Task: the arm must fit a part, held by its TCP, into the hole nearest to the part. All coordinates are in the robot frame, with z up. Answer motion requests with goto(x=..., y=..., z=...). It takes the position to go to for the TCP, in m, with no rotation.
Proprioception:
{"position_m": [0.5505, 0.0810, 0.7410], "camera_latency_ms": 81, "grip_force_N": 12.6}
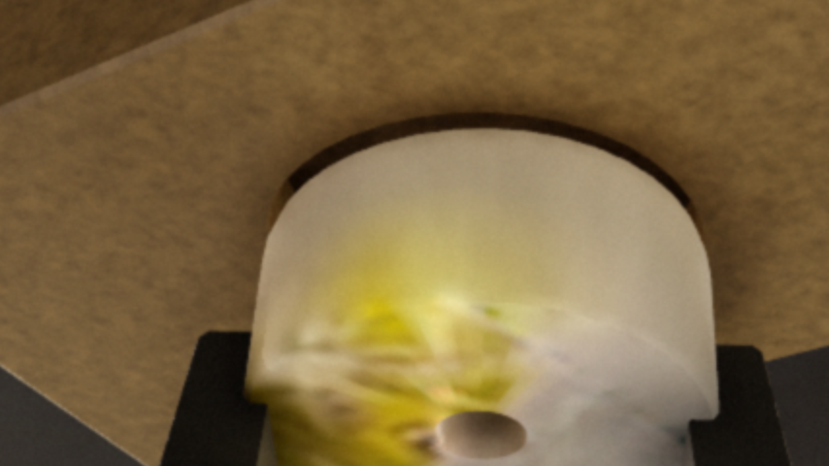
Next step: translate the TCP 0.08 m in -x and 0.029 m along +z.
goto(x=0.4705, y=0.0810, z=0.7700)

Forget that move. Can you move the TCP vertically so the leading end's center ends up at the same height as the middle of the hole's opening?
goto(x=0.5505, y=0.0810, z=0.7365)
